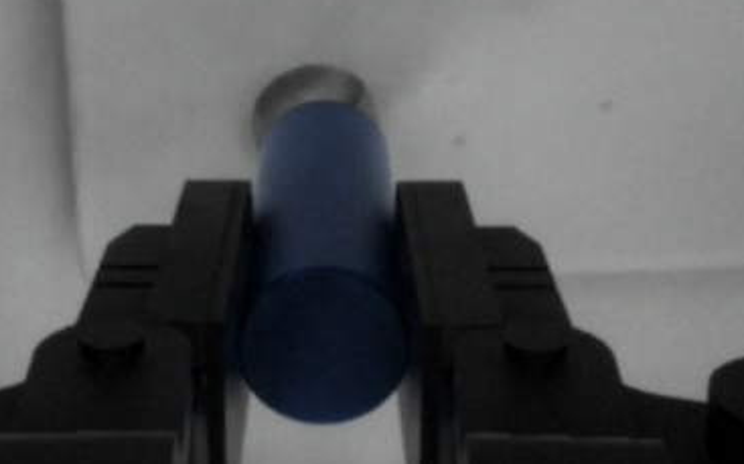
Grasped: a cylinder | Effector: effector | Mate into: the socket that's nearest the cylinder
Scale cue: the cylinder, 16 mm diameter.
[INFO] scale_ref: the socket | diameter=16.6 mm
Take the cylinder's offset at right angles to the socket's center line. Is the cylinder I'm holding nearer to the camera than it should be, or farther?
It's nearer than it should be.
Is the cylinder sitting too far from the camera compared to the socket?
No
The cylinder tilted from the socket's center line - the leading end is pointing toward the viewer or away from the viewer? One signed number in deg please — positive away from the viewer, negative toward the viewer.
9
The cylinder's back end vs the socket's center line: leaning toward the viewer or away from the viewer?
toward
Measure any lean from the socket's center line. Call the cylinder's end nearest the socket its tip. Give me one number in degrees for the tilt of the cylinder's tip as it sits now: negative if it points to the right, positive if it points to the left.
-4°
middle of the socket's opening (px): (315, 123)
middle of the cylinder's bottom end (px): (324, 160)
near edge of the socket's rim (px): (304, 66)
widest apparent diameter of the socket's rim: 128 px
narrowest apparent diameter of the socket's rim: 113 px
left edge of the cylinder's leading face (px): (260, 171)
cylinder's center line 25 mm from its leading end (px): (324, 240)
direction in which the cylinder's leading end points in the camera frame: [0.01, -0.28, 0.96]
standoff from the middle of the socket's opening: 14.1 mm
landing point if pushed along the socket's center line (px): (314, 109)
